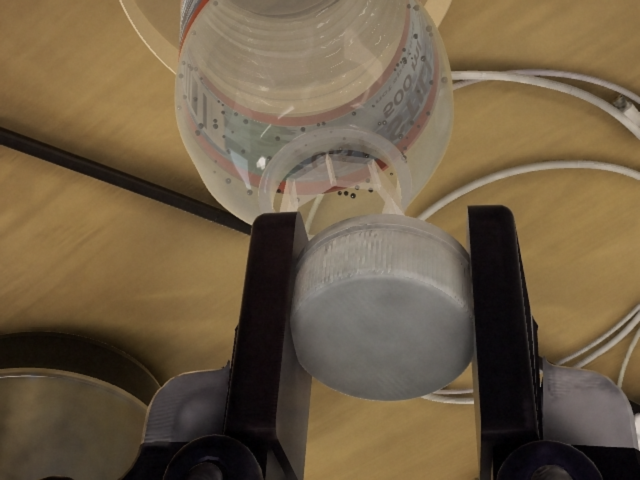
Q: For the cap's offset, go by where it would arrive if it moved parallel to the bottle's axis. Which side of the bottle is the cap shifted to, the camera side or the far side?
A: The camera side, 7.5 mm.
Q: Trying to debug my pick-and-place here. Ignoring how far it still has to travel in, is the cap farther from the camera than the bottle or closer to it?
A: Closer
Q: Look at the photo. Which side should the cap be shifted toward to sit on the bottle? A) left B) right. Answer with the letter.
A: A
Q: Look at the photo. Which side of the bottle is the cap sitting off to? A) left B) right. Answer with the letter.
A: B
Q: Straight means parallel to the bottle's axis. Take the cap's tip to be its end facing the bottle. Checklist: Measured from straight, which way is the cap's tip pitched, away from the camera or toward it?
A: The tip is pitched 3° away from the camera.
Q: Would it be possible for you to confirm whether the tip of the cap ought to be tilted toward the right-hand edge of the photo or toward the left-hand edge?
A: It ought to be tilted toward the left-hand edge.
